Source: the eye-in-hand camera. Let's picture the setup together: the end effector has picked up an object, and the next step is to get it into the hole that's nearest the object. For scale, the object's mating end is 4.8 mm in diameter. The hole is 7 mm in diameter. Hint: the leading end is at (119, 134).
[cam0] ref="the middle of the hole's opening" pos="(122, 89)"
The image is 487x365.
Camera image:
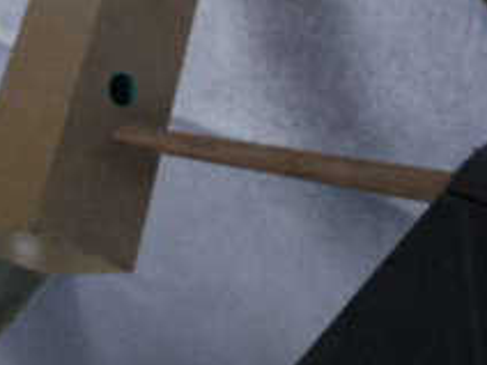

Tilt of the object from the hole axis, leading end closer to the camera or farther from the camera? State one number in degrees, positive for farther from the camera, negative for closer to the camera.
-5

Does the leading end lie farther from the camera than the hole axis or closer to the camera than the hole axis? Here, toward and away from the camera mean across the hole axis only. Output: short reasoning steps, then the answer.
Leading end at (119, 134), hole at (122, 89)
Gap along the axis ≈ 3.9 mm
Pushed straight in, it lands at (108, 136)
Its miss has a component of 20.4 px closer to the camera
Scale that way ≈ 3.85 px/mm
Offset = 20.4 / 3.85 = 5.3 mm
Answer: closer

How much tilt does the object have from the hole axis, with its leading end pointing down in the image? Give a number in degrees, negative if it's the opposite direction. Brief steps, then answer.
Leading end at (119, 134)
50 mm back along its center line: (315, 166)
If it were straight, that would be at (291, 104)
The difference has a component of 67.1 px down in the image
At about 6.03 px/mm, that's 67.1 / 6.03 = 11.1 mm
Its back end leans asin(11.1 / 50) = 13° that way, so its leading end points up in the image
Answer: -13

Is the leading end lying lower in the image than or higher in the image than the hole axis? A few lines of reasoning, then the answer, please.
Leading end at (119, 134), hole at (122, 89)
Gap along the axis ≈ 3.9 mm
Pushed straight in, it lands at (108, 136)
Its miss has a component of 43.4 px down in the image
Scale that way ≈ 4.89 px/mm
Offset = 43.4 / 4.89 = 8.9 mm
Answer: lower

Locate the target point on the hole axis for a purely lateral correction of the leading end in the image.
(133, 87)

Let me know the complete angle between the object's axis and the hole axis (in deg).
14
